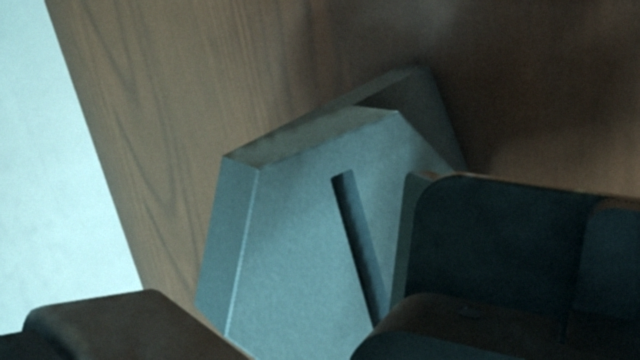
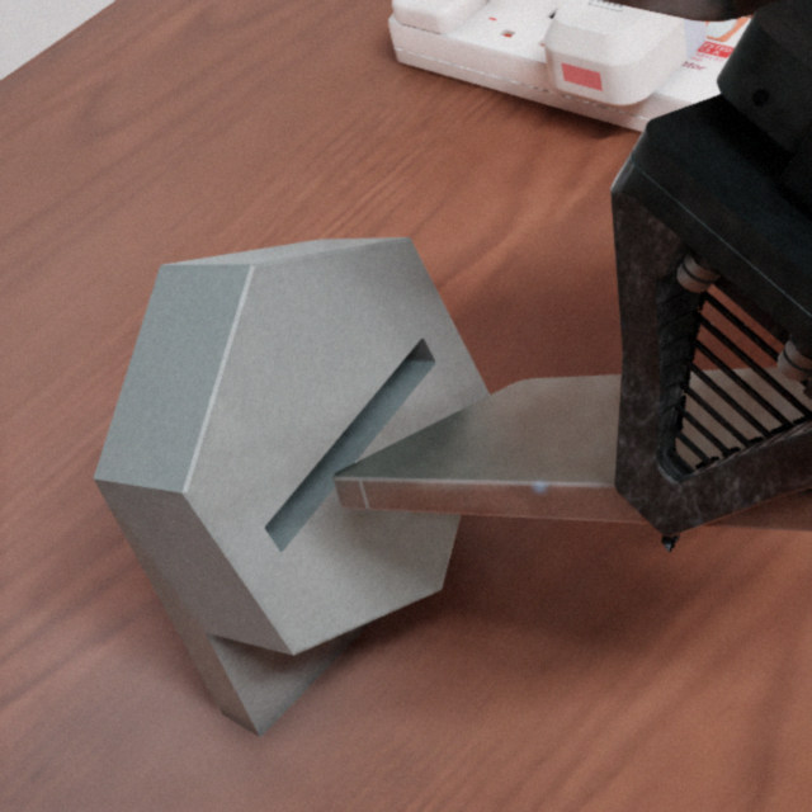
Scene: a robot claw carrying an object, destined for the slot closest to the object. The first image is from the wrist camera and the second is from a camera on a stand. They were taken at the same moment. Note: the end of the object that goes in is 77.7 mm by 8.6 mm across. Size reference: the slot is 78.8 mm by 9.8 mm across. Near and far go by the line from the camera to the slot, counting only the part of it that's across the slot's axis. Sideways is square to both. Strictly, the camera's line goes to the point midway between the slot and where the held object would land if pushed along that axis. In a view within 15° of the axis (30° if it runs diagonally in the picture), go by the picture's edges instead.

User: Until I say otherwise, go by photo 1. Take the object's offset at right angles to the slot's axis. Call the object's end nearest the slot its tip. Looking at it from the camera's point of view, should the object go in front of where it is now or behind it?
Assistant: behind
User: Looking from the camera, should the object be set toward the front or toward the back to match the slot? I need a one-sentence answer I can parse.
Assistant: It should be set toward the back.
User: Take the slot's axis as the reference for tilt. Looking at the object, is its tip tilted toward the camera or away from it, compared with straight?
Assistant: away
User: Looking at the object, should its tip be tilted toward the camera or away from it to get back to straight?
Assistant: toward
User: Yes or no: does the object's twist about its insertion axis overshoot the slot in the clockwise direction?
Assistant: Yes
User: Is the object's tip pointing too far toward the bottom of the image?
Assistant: No
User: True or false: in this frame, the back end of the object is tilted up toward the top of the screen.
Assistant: False
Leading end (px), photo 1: [403, 275]
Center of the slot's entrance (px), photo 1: [367, 266]
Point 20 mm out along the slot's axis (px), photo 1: [395, 280]
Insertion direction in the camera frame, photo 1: [-0.45, -0.15, 0.88]
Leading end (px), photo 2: [433, 439]
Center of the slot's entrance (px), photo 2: [355, 440]
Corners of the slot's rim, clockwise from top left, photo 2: [422, 336], [436, 362], [281, 553], [264, 527]
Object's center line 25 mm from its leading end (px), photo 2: [500, 439]
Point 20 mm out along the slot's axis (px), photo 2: [408, 445]
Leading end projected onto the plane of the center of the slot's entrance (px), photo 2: [363, 432]
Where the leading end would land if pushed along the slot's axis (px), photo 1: [365, 257]
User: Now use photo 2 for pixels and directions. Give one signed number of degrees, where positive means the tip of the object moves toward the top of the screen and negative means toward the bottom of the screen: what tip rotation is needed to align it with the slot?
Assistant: 4
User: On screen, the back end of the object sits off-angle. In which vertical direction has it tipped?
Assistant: Up
